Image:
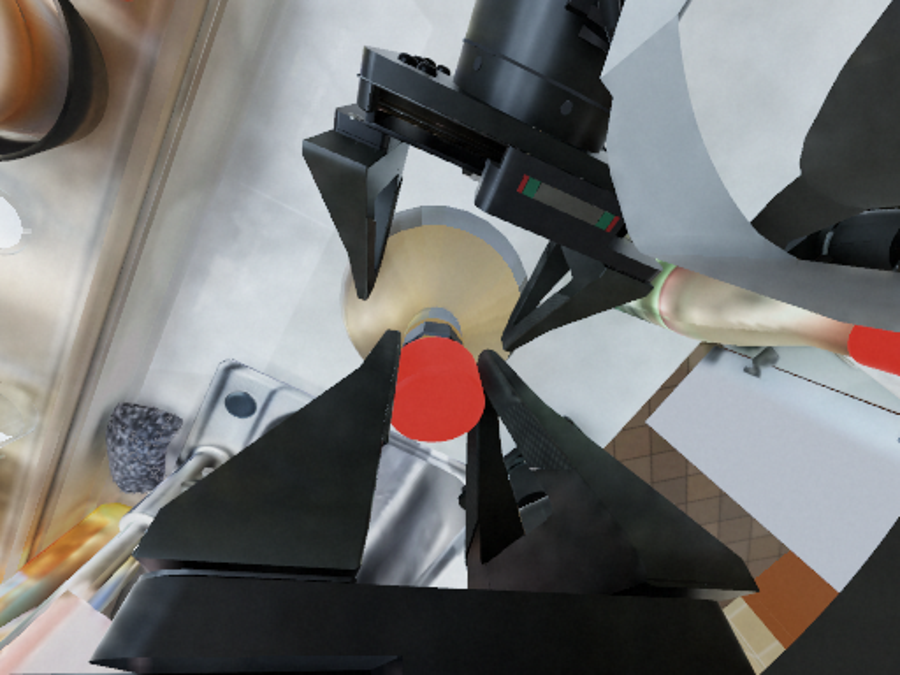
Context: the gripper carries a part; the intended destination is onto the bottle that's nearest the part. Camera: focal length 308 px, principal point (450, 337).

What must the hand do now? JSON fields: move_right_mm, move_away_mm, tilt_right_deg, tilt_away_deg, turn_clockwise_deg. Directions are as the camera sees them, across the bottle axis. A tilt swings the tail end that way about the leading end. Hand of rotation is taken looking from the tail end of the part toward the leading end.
{"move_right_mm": -0.6, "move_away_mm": -0.2, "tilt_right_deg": -3, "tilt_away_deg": -14, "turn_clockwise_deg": 0}
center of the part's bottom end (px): (433, 371)
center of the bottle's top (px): (432, 363)
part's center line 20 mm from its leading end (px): (435, 410)
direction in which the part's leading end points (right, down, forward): [-0.08, -0.52, 0.85]
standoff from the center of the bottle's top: 8 mm
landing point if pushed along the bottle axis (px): (433, 363)
